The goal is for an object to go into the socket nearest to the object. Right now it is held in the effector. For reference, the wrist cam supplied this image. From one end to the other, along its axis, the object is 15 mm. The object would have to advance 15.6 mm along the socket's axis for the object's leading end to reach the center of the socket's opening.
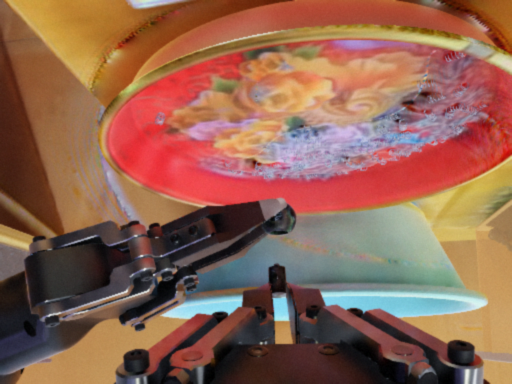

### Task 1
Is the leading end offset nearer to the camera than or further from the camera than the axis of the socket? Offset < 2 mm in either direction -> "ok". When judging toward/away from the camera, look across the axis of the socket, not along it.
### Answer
ok
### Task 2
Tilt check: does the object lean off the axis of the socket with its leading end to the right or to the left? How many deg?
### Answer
left, 1 deg
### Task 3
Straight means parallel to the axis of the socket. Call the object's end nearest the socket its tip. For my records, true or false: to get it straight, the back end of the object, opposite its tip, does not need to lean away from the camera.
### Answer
False
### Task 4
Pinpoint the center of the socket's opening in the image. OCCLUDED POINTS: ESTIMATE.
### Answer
(278, 232)
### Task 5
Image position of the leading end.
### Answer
(276, 264)
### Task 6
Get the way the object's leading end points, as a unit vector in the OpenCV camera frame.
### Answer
[-0.03, -0.88, 0.48]
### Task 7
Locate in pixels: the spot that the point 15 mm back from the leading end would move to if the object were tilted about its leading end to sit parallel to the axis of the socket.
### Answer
(277, 295)
